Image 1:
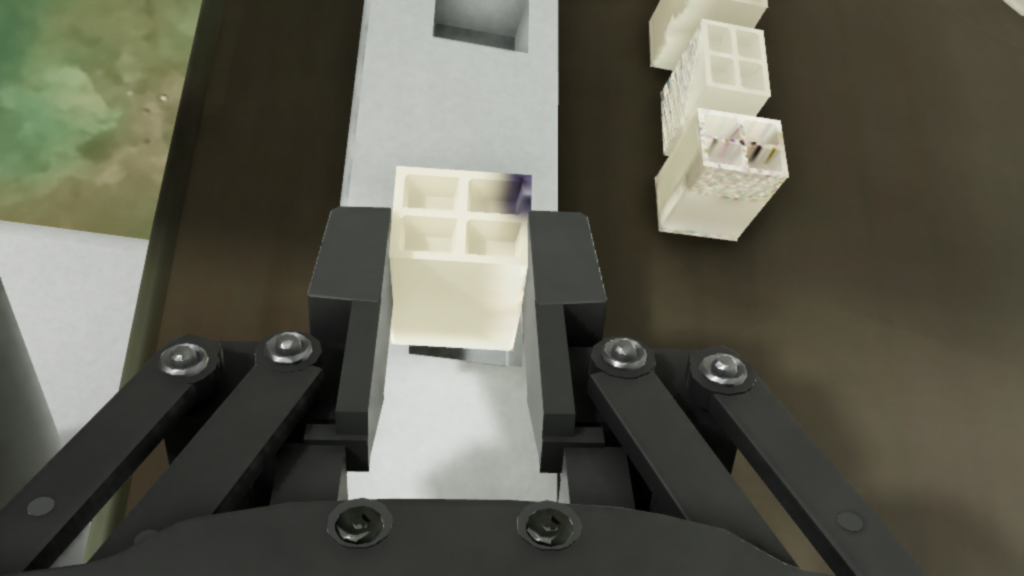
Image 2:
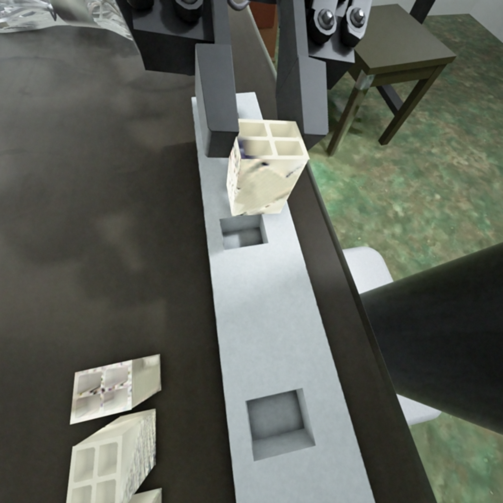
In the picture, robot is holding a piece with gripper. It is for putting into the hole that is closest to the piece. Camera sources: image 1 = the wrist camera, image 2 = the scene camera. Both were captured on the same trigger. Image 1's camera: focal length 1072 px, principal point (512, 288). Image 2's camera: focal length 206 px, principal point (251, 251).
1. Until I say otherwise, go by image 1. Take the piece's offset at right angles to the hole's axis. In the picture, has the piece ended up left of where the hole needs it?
Yes
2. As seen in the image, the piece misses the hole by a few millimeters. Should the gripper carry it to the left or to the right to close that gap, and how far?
To the right, 3 mm
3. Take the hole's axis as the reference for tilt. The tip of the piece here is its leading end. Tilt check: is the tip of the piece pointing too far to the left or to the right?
right
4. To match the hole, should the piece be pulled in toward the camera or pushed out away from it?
Pushed out
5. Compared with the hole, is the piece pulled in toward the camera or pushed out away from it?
Pulled in
